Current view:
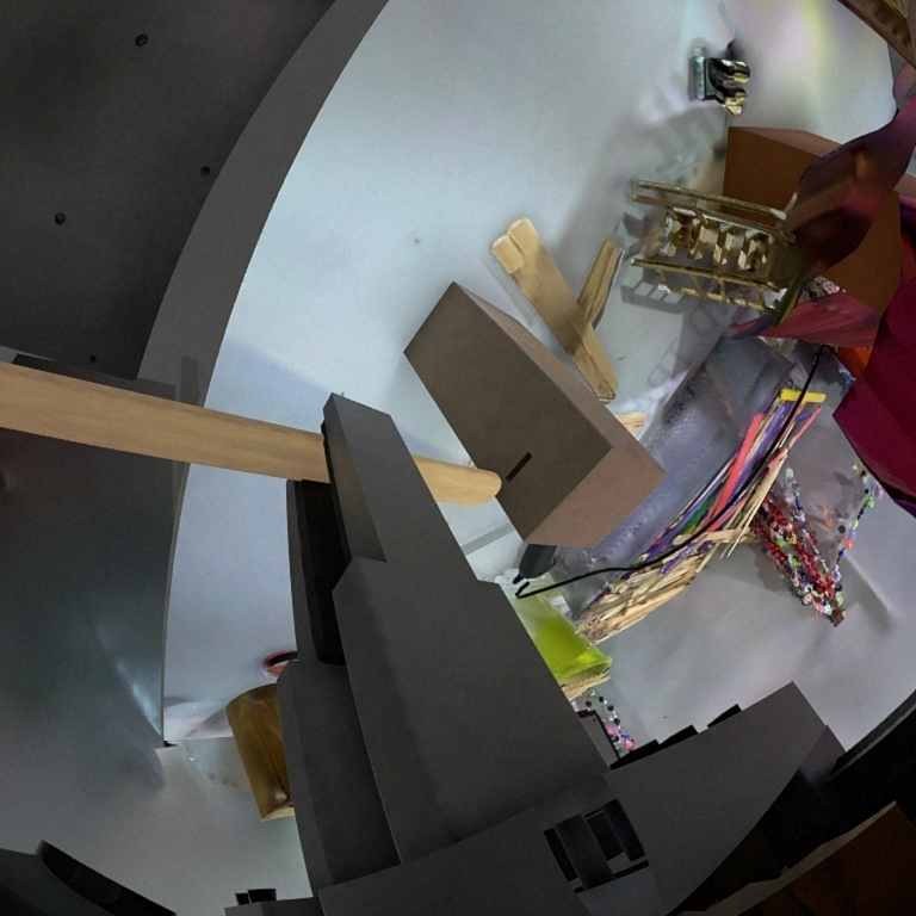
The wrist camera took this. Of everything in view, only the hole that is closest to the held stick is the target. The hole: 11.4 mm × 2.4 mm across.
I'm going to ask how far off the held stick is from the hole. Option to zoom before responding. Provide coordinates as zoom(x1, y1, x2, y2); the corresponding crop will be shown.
zoom(360, 390, 590, 620)
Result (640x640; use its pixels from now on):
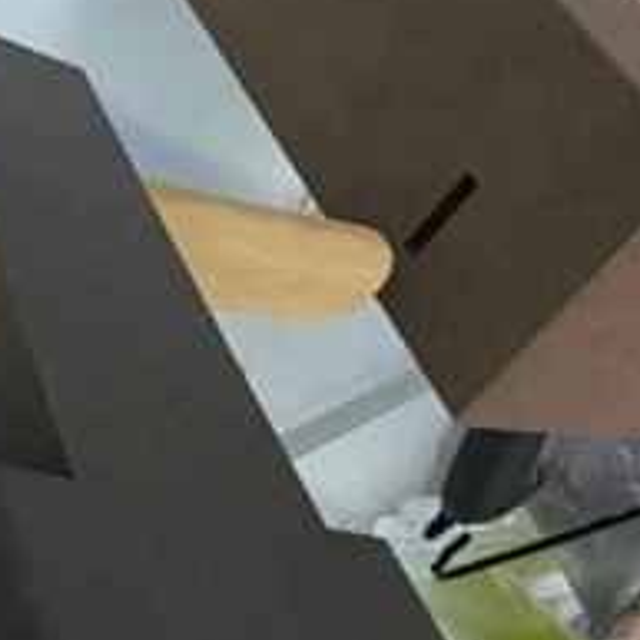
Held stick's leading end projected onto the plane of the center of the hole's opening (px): (473, 302)
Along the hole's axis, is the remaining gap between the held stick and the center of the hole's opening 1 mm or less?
No
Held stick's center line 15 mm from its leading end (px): (268, 264)
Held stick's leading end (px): (376, 282)
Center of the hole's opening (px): (440, 215)
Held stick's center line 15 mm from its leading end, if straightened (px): (266, 259)
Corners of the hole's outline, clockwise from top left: (467, 170), (478, 185), (413, 259), (403, 244)
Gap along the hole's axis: 15.8 mm
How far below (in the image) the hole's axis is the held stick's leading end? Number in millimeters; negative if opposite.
+8.3
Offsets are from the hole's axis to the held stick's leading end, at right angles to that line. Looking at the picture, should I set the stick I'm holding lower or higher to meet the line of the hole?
higher
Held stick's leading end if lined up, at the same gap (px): (344, 188)
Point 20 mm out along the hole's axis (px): (315, 179)
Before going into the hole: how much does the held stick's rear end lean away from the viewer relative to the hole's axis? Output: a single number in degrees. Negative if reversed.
-2
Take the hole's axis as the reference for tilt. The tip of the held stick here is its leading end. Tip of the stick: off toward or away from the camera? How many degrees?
Away, 2°
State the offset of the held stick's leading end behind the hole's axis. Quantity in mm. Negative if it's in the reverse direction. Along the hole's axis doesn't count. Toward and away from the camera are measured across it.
-7.3
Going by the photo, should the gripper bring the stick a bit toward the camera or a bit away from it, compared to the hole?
A bit away from the camera, 7.3 mm.
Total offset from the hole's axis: 11.0 mm
